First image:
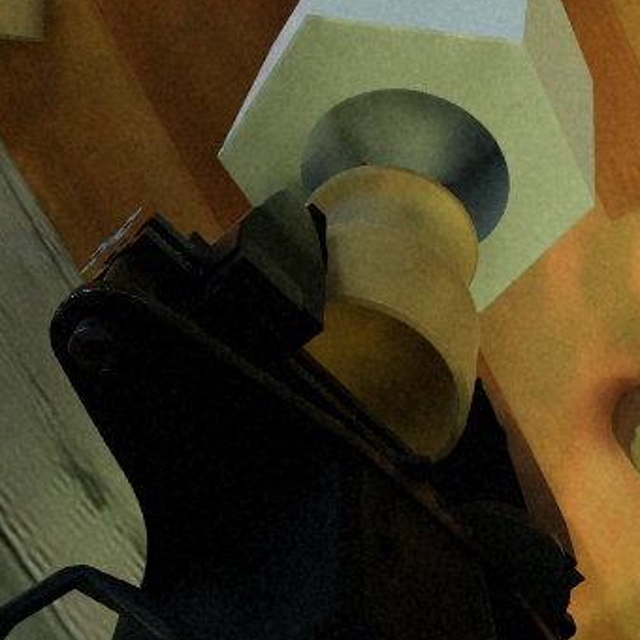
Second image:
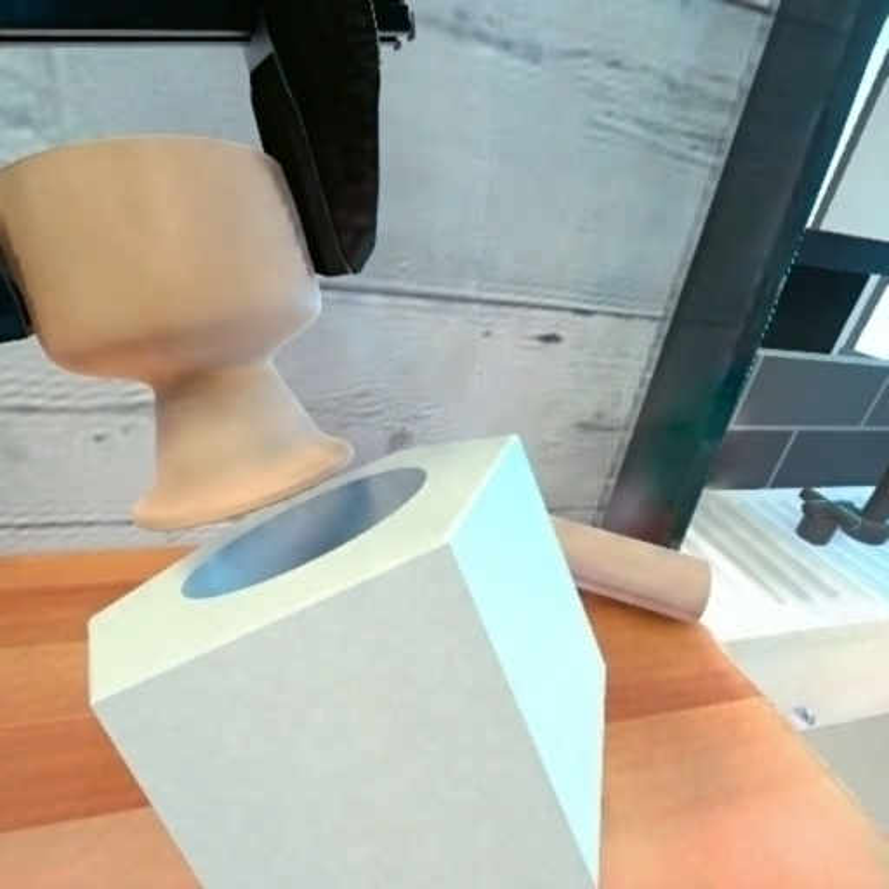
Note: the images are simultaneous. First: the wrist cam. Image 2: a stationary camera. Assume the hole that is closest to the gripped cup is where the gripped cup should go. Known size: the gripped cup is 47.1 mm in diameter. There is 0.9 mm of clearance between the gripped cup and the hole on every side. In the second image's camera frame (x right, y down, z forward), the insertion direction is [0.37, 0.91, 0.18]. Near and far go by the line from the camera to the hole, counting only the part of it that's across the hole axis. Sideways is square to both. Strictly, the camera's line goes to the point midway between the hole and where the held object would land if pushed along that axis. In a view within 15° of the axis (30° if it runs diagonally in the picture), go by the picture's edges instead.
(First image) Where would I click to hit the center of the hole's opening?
[404, 182]

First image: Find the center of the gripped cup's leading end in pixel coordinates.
[387, 247]

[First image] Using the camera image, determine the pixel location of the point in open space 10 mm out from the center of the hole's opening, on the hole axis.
[398, 208]

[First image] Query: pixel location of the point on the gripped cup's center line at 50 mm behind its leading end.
[349, 380]

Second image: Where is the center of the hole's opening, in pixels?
[311, 522]

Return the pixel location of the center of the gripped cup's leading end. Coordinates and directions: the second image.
[252, 483]

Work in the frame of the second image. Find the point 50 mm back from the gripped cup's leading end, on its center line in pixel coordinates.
[162, 225]

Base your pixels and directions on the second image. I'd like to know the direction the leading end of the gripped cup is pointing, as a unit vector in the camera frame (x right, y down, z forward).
[0.22, 0.94, 0.25]

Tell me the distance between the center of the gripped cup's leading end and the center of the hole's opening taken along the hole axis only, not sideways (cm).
1.06 cm

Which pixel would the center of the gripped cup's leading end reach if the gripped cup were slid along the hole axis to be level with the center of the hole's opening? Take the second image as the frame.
[275, 529]

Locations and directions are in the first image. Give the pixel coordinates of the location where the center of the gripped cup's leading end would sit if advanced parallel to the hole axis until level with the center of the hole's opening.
[393, 219]

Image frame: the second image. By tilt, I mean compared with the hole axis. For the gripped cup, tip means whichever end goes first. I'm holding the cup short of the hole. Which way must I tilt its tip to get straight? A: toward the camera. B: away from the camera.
A

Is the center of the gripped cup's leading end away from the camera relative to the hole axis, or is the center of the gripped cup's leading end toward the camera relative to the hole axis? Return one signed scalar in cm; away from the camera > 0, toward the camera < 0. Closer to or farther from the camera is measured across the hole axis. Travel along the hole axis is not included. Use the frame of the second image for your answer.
0.94

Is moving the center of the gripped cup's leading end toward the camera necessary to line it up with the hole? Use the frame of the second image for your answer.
Yes

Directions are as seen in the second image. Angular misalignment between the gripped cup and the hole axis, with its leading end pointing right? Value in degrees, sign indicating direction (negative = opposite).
-7

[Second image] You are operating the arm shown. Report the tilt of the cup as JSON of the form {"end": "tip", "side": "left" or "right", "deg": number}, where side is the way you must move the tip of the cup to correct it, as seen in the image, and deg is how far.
{"end": "tip", "side": "right", "deg": 7}
